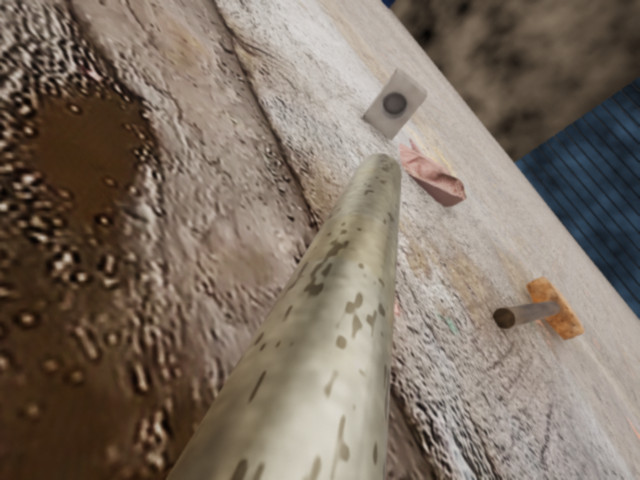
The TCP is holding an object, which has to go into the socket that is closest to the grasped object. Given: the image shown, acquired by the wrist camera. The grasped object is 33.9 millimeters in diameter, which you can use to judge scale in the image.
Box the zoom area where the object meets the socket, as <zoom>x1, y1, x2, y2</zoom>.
<zoom>260, 40, 510, 290</zoom>
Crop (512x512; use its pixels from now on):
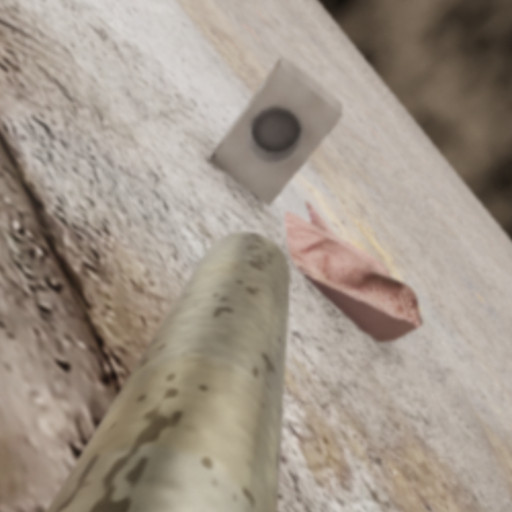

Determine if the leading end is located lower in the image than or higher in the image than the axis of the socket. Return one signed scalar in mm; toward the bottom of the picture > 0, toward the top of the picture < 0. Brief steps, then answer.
Leading end at [243, 278], socket at [274, 135]
Gap along the axis ≈ 257.4 mm
Pushed straight in, it lands at [274, 134]
Its miss has a component of 1.0 px toward the top of the picture
Scale that way ≈ 1.58 px/mm
Offset = 1.0 / 1.58 = 0.6 mm
So: -0.6

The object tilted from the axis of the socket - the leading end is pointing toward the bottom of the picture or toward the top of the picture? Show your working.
Leading end at [243, 278]
50 mm back along its center line: [231, 316]
If it were straight, that would be at [229, 339]
The difference has a component of 22.1 px toward the top of the picture
At about 2.94 px/mm, that's 22.1 / 2.94 = 7.5 mm
Its tail end leans asin(7.5 / 50) = 9° that way, so its leading end points toward the bottom of the picture
So: down
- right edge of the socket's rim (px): [301, 136]
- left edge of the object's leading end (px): [197, 274]
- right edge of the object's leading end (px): [289, 282]
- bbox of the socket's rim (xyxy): [247, 107, 301, 162]
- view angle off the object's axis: 14°
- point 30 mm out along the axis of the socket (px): [272, 145]
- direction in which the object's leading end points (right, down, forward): [0.23, -0.40, 0.89]
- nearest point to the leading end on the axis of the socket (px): [242, 280]
